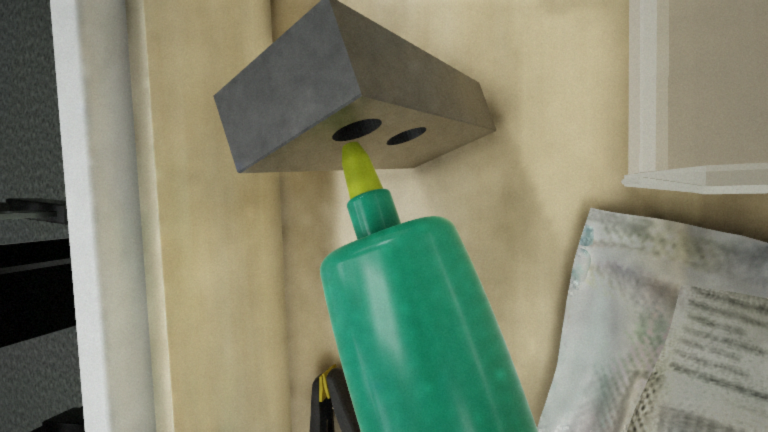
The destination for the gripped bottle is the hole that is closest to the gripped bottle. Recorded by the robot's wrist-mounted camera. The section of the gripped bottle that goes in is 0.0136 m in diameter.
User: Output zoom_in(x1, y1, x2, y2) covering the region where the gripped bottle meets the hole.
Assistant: zoom_in(250, 80, 470, 300)
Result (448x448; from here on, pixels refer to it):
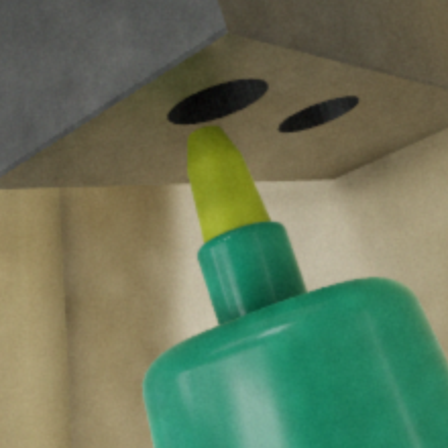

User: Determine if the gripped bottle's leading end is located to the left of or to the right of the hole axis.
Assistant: Left

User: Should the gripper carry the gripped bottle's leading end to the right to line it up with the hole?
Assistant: Yes

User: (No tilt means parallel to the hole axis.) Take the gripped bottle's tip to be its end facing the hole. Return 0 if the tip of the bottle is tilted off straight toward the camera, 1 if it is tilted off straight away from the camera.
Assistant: 1

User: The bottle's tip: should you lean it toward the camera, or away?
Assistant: toward

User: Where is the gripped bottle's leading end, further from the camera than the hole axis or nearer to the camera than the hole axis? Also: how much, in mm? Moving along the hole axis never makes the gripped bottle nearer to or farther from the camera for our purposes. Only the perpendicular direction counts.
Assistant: 5 mm further

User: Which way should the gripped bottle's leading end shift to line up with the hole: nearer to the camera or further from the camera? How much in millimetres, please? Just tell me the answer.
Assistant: 5 mm nearer
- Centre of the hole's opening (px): (218, 102)
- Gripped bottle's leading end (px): (204, 132)
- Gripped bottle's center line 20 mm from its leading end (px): (246, 258)
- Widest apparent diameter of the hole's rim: 106 px
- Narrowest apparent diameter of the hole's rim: 33 px
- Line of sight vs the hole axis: 73°
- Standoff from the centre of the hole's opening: 2 mm
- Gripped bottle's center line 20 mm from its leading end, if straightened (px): (247, 259)
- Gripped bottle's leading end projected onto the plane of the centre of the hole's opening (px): (200, 119)
